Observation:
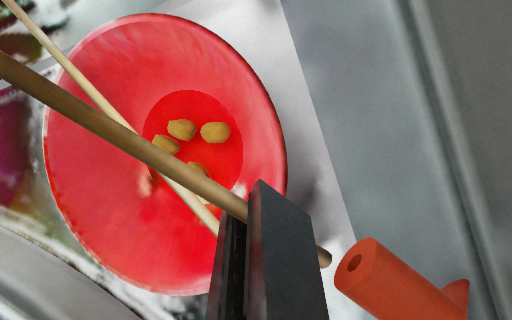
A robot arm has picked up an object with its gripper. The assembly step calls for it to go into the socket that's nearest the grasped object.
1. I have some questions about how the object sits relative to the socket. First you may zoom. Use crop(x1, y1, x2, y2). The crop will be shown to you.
crop(290, 220, 390, 320)
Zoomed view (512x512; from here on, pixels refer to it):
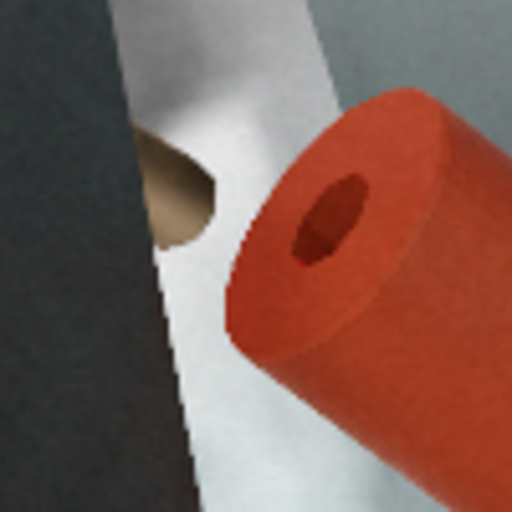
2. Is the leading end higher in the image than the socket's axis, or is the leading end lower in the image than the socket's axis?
Lower
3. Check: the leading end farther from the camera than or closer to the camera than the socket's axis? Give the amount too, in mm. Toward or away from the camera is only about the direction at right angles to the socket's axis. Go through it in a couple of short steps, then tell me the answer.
Leading end at [192, 213], socket at [329, 219]
Gap along the axis ≈ 6.8 mm
Pushed straight in, it lands at [266, 268]
Its miss has a component of 22.5 px farther from the camera
Scale that way ≈ 6.23 px/mm
Offset = 22.5 / 6.23 = 3.6 mm
=> Farther, 3.6 mm
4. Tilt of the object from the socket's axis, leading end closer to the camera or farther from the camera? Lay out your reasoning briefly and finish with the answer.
If it were straight, the object would be seen about 68° from end-on
It's seen about 50° from end-on
Its tail end leans 68 - 50 = 18° closer to the camera, so its leading end points farther from the camera
=> Farther
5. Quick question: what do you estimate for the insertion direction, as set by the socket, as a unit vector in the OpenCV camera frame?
[0.78, 0.60, 0.17]
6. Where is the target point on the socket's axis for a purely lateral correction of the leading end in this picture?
[255, 162]
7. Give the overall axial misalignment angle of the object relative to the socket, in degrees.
18°
